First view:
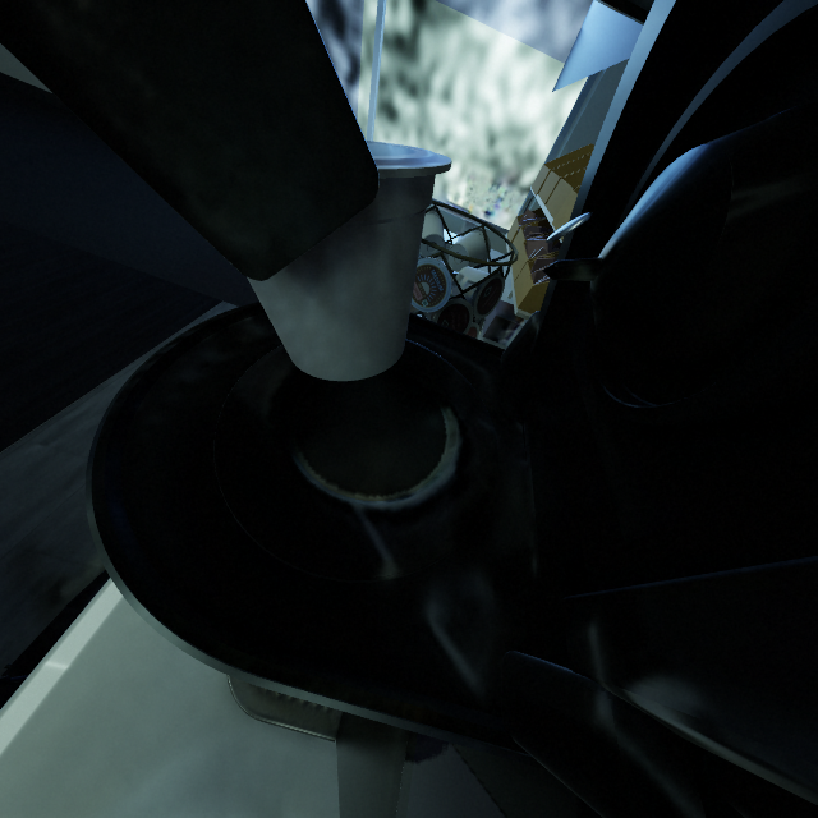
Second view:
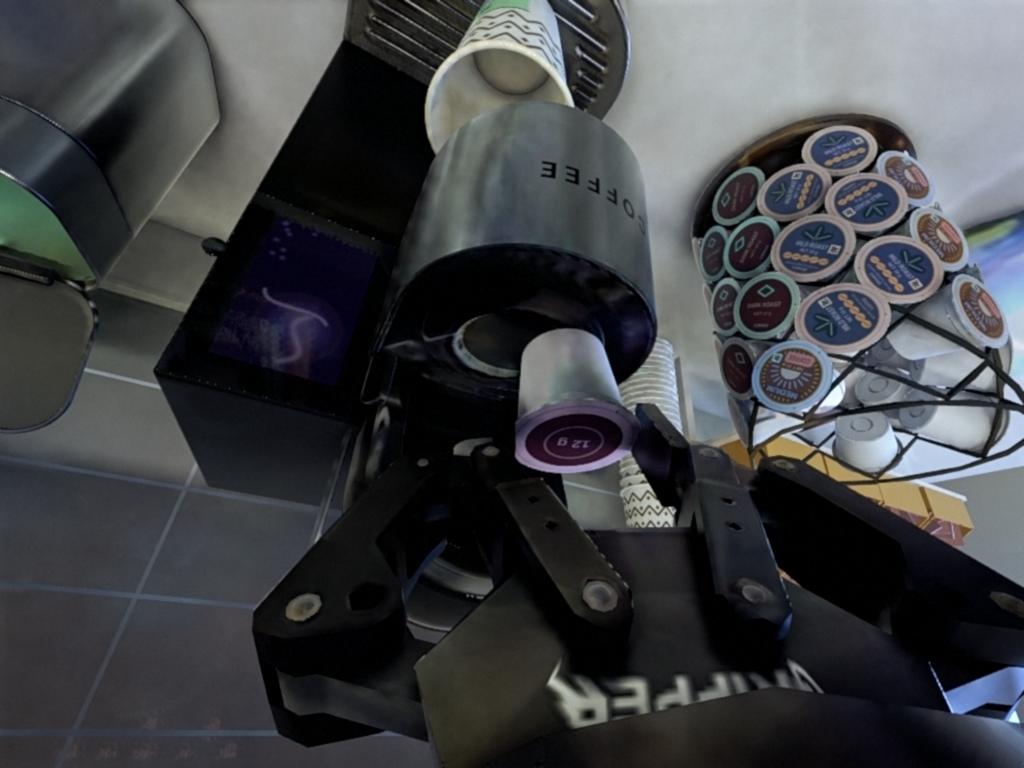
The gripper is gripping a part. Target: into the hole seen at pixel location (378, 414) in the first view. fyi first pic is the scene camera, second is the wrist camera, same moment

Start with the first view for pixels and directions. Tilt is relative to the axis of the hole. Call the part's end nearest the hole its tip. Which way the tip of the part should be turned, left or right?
It should be turned to the left.
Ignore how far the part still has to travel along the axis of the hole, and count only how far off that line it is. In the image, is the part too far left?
Yes
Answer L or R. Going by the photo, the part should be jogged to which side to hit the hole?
R
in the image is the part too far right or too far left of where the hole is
too far left
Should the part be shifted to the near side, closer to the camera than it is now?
Yes
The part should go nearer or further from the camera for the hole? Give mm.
Nearer, 21.0 mm.
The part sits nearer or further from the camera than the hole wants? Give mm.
Further, 21.0 mm.
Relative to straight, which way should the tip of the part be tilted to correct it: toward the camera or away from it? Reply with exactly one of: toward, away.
away
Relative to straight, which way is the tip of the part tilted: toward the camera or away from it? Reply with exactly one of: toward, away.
toward
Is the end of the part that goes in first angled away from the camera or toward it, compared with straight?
toward
